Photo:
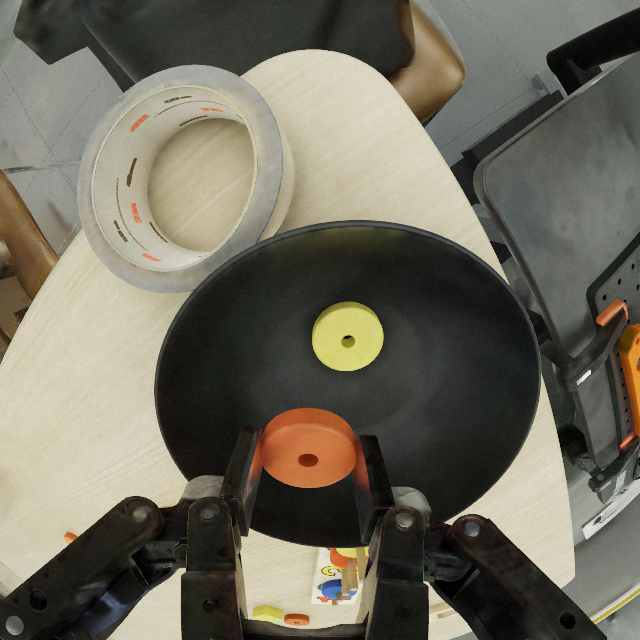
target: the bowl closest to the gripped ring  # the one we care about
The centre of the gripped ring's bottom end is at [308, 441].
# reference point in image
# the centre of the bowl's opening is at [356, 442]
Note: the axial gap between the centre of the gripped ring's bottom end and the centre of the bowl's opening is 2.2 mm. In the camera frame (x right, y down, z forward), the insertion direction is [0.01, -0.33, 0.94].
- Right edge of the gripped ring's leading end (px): [355, 439]
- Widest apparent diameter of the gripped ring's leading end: 92 px
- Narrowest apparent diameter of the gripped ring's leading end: 64 px
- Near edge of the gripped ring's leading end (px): [305, 405]
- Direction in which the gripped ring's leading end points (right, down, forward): [-0.01, -0.40, 0.92]
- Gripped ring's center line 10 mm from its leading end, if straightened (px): [307, 458]
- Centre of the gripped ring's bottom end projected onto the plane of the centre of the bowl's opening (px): [308, 437]

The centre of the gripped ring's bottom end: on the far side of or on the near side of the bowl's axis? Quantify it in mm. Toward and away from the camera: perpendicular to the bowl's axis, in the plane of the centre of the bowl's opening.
Near side, 3.7 mm

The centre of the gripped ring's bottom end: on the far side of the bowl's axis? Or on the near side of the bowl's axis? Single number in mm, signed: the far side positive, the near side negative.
-3.7

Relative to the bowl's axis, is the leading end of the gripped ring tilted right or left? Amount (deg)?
Left, 0.8 degrees

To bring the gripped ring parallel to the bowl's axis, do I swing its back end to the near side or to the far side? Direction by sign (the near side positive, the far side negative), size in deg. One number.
3.9
